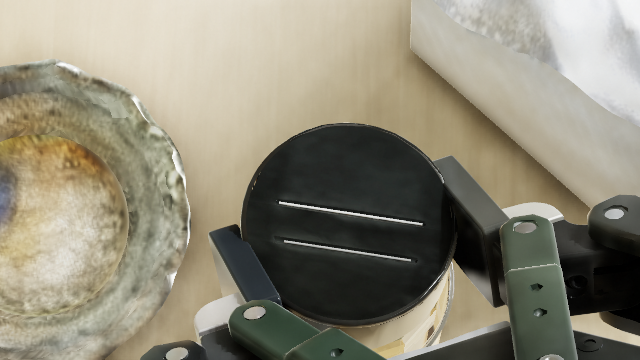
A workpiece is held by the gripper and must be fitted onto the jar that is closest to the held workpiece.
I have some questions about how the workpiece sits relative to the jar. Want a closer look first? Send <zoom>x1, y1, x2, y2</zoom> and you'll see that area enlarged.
<zoom>170, 30, 500, 360</zoom>
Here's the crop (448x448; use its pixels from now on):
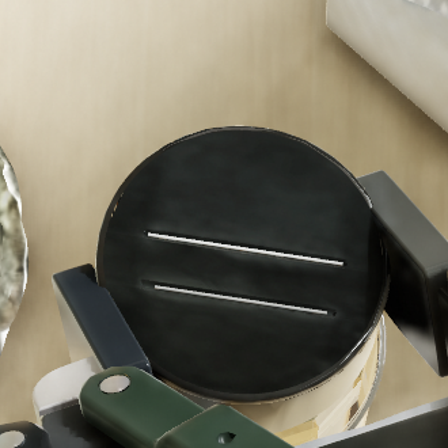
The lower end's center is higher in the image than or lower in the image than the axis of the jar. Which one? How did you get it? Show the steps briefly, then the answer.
Lower end at [236, 299], jar at [249, 322]
Gap along the axis ≈ 3.4 mm
Pushed straight on, it lands at [236, 304]
Its miss has a component of 18.6 px toward the top of the picture
Scale that way ≈ 5.58 px/mm
Offset = 18.6 / 5.58 = 3.3 mm
Final answer: higher
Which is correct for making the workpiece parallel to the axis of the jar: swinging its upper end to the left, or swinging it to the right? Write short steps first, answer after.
Lower end at [236, 299]
10 mm back along its center line: [240, 279]
If it were straight, that would be at [236, 285]
The difference has a component of 4.2 px to the right
At about 5.89 px/mm, that's 4.2 / 5.89 = 0.7 mm
Its upper end leans asin(0.7 / 10) = 4° that way, so its lower end points to the left
Final answer: left
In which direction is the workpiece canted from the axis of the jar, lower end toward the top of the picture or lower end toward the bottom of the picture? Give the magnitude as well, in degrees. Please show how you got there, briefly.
Lower end at [236, 299]
10 mm back along its center line: [240, 279]
If it were straight, that would be at [236, 285]
The difference has a component of 5.9 px toward the top of the picture
At about 5.72 px/mm, that's 5.9 / 5.72 = 1.0 mm
Its upper end leans asin(1.0 / 10) = 6° that way, so its lower end points toward the bottom of the picture
Final answer: down, 6°
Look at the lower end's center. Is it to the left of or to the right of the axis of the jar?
left
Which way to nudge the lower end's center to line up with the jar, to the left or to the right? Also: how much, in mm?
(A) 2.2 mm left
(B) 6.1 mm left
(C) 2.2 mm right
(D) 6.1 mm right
C
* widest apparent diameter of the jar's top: 249 px
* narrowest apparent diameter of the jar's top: 238 px
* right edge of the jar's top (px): [374, 322]
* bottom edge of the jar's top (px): [249, 446]
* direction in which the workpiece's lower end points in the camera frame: [-0.05, 0.37, 0.93]
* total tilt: 7°
